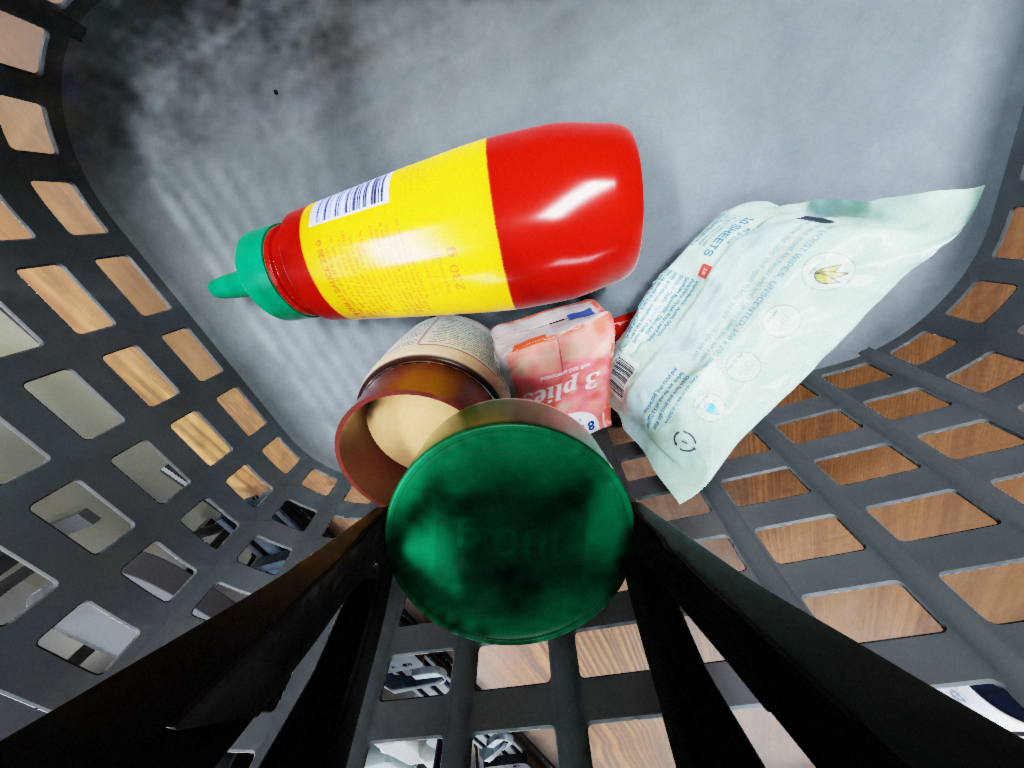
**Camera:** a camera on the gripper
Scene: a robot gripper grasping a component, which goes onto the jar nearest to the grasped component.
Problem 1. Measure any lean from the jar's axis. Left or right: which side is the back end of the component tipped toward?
Left
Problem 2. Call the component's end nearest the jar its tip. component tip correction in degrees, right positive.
-2.5
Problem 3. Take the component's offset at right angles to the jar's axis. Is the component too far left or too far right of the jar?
right
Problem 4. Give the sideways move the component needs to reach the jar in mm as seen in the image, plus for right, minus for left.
-34.5 mm
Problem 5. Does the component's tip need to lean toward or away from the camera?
It needs to lean toward the camera.
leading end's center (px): (510, 495)
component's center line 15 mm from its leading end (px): (510, 522)
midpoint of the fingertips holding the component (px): (510, 521)
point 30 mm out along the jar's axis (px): (387, 532)
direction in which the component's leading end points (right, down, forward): [0.00, -0.20, 0.98]
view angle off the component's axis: 30.3°
